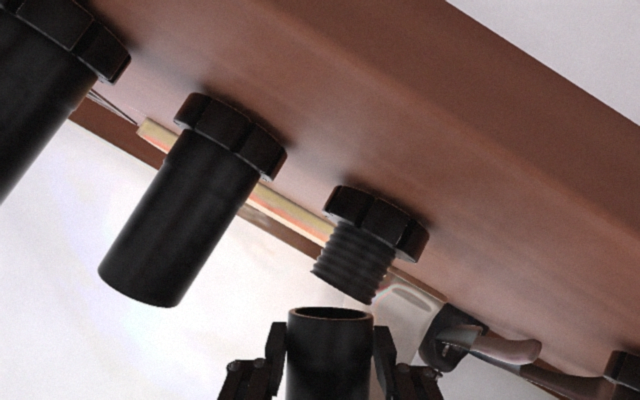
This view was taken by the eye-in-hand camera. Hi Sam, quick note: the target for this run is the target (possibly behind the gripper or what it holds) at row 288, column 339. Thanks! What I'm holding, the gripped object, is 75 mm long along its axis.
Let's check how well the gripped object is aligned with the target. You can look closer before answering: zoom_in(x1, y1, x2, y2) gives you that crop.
zoom_in(240, 200, 440, 400)
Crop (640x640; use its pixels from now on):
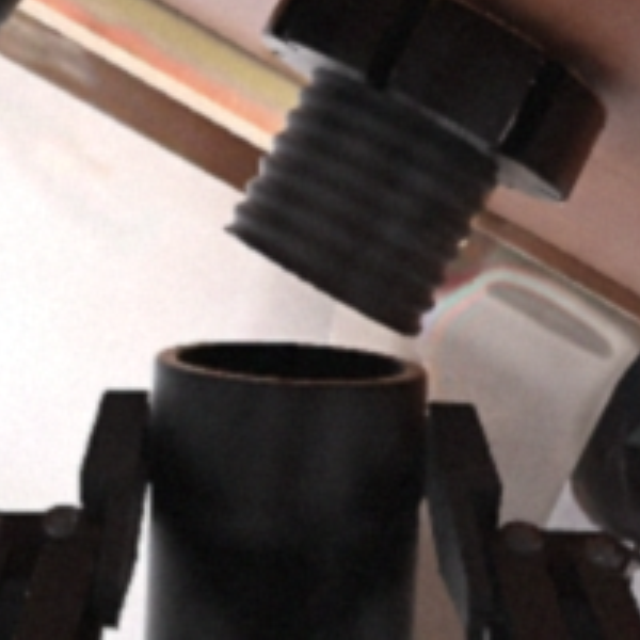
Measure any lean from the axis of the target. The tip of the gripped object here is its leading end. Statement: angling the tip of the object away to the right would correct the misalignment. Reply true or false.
true
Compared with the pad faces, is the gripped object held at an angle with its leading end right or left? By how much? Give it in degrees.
0 degrees
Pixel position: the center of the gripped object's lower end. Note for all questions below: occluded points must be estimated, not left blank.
[290, 360]
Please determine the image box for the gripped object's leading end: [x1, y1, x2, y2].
[154, 340, 428, 385]
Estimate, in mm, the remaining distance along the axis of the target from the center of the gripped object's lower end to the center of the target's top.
12.6 mm
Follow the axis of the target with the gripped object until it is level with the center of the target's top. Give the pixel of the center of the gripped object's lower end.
[329, 288]
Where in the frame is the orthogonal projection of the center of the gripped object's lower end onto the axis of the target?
[279, 353]
